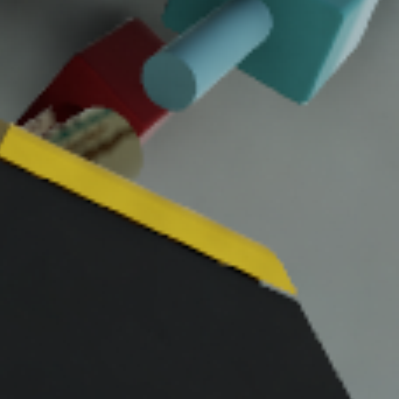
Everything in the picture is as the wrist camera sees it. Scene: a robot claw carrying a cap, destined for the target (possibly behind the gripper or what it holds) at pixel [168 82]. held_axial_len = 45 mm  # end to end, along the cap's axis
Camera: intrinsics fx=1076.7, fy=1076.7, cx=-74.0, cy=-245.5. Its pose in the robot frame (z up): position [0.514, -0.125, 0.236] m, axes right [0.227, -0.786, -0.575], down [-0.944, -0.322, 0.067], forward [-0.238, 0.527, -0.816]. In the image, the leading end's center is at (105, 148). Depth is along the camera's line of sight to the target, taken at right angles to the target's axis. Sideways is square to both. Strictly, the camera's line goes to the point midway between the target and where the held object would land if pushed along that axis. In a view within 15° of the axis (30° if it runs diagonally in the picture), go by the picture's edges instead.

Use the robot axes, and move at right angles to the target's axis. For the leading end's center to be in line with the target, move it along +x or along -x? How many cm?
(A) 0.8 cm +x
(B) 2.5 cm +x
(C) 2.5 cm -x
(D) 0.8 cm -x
A

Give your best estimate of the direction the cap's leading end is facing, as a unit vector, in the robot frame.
[-0.03, -0.06, -1.00]

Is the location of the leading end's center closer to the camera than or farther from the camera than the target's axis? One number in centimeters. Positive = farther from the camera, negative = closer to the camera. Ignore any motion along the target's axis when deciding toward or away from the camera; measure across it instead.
0.8

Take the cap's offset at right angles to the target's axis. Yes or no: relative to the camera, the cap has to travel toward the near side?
Yes

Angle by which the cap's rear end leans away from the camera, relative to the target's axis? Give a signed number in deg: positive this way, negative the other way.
0

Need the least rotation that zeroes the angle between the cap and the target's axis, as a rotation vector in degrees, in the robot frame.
[4, -1, 0]

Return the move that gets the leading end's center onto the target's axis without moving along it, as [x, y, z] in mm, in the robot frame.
[8.1, -2.4, 0.0]
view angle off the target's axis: 30 degrees
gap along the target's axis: 1.3 cm
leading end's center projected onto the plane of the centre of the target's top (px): (141, 118)
